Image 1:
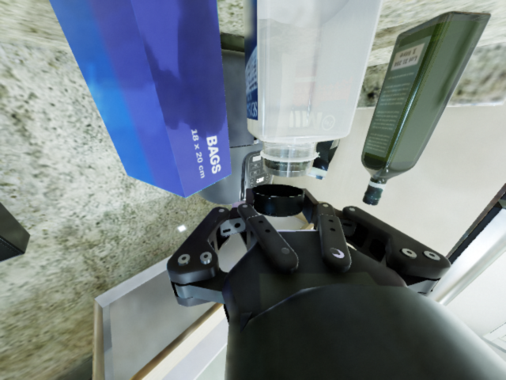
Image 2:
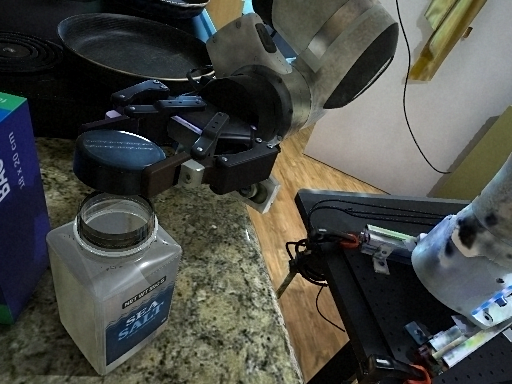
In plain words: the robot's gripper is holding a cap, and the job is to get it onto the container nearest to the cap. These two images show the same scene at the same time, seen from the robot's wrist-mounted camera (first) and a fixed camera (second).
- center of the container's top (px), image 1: x=286, y=168
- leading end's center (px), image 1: x=277, y=189
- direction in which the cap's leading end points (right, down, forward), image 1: [0.01, -0.97, -0.26]
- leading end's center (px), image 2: x=118, y=173
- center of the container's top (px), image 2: x=117, y=208
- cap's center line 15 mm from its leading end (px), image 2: x=122, y=153
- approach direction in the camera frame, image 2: [-0.27, 0.73, 0.62]
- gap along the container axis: 19.6 mm
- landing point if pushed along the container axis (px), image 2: x=118, y=194
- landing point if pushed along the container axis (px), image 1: x=278, y=172
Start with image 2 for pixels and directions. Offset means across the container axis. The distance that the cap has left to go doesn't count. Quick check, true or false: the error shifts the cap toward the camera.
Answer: False
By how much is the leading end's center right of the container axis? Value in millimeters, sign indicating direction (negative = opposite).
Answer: 0.1
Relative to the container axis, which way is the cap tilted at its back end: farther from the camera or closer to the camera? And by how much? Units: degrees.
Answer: farther, 10°
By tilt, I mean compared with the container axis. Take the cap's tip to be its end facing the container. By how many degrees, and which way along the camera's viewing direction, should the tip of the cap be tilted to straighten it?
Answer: 10° away from the camera
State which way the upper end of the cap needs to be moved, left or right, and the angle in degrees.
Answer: Left, 8 degrees
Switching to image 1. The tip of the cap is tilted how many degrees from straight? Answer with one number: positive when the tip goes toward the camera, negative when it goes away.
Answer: -12°
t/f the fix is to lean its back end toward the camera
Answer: false
